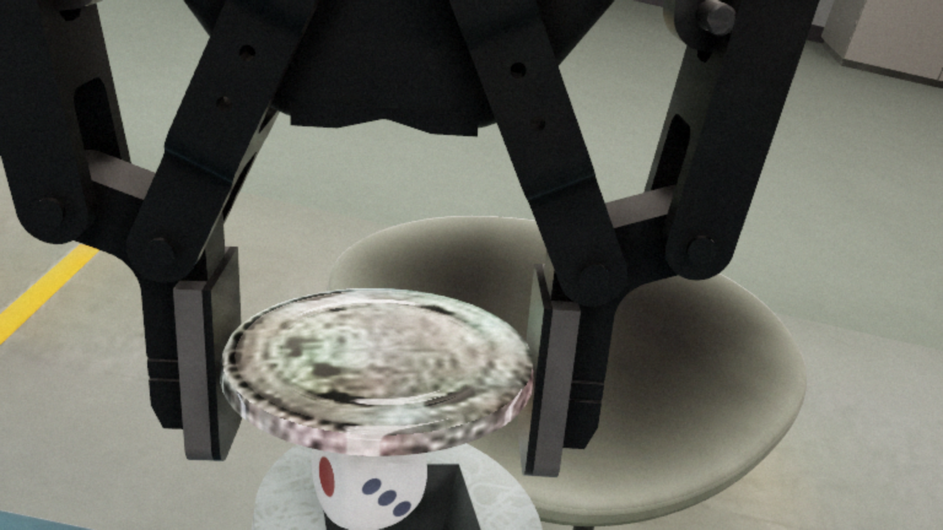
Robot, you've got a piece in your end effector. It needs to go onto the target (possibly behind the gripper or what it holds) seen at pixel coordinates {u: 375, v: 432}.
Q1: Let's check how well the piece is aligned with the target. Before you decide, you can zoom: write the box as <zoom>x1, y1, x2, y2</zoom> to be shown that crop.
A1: <zoom>130, 100, 560, 530</zoom>
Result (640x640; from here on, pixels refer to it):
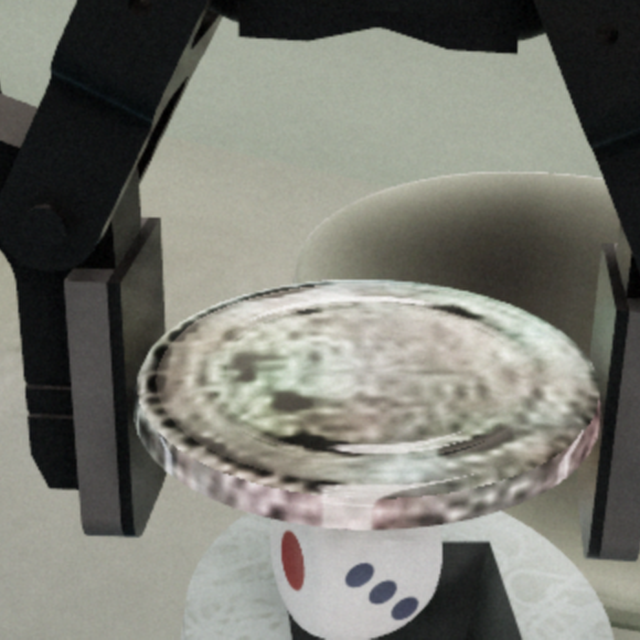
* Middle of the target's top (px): (364, 495)
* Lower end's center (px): (371, 398)
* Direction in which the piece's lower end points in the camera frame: [-0.06, 0.92, 0.38]
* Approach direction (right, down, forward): [-0.20, 0.87, 0.46]
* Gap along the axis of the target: 9.0 mm
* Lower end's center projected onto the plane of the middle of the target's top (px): (361, 453)
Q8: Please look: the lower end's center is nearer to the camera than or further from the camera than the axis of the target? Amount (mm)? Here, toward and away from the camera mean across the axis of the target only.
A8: 8.5 mm further
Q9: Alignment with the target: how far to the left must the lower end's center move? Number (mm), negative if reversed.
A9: -1.5
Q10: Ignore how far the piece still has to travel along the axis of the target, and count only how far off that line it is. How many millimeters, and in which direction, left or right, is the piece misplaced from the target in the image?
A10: 1.5 mm, left
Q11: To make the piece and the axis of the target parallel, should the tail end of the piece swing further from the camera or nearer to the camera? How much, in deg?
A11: 5.3 degrees nearer
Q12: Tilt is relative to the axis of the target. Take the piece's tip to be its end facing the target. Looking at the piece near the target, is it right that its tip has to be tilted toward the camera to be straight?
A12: No
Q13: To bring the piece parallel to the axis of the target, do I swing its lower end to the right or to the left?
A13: Left
